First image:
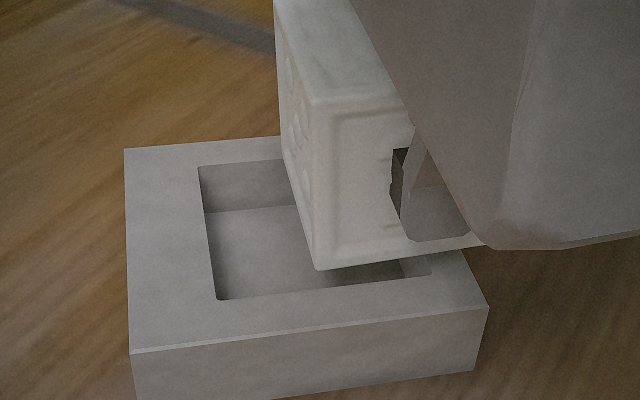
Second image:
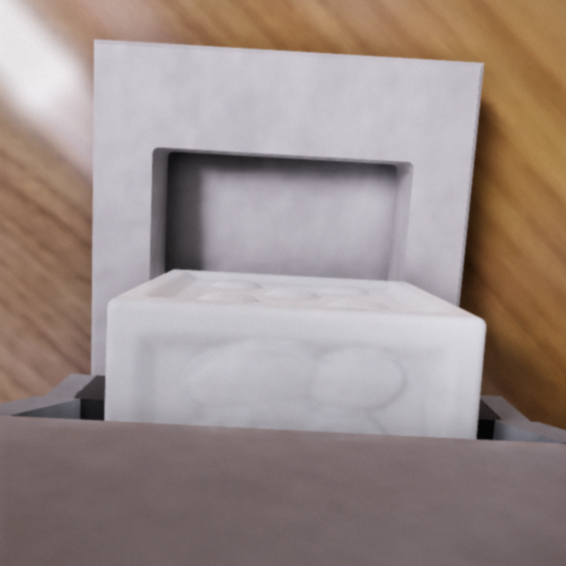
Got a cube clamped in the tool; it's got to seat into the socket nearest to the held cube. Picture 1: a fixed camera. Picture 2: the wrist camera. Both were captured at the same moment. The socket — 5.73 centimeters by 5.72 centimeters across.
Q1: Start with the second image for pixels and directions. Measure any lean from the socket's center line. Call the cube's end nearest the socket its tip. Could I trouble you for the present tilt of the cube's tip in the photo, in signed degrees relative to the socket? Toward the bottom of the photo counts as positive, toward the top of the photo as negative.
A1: +3.4°
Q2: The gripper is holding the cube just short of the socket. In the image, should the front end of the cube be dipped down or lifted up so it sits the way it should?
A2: up
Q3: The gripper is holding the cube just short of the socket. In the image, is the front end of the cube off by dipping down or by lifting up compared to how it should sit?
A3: down
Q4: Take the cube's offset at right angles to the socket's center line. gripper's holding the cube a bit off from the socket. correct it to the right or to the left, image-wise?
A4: to the left
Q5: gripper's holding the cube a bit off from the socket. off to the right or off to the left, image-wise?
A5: to the right
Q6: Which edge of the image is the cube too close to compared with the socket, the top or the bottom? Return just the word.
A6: bottom
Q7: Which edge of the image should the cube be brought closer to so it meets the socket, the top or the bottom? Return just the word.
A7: top
